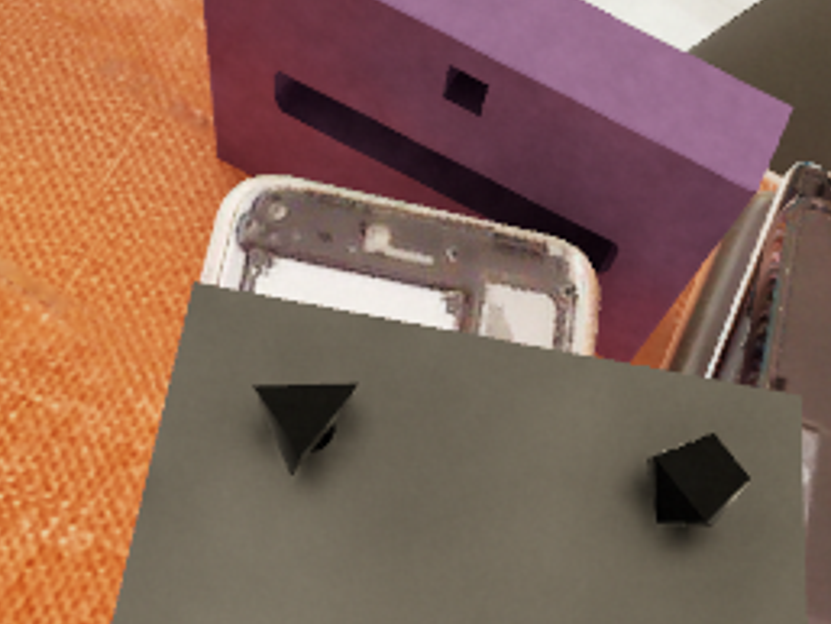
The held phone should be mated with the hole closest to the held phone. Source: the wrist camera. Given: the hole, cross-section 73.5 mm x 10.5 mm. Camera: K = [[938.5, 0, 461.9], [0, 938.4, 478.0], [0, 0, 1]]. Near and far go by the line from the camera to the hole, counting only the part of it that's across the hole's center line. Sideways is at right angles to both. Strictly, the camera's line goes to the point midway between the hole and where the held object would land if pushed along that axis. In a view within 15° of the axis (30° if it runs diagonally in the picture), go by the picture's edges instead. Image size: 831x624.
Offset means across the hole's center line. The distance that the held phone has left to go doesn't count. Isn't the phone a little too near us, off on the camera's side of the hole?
No
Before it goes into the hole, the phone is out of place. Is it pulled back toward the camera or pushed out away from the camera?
Pushed out
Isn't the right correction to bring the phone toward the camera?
Yes
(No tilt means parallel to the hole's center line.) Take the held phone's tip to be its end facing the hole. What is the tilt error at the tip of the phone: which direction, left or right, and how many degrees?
Left, 18°
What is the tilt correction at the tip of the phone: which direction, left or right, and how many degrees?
Right, 18°
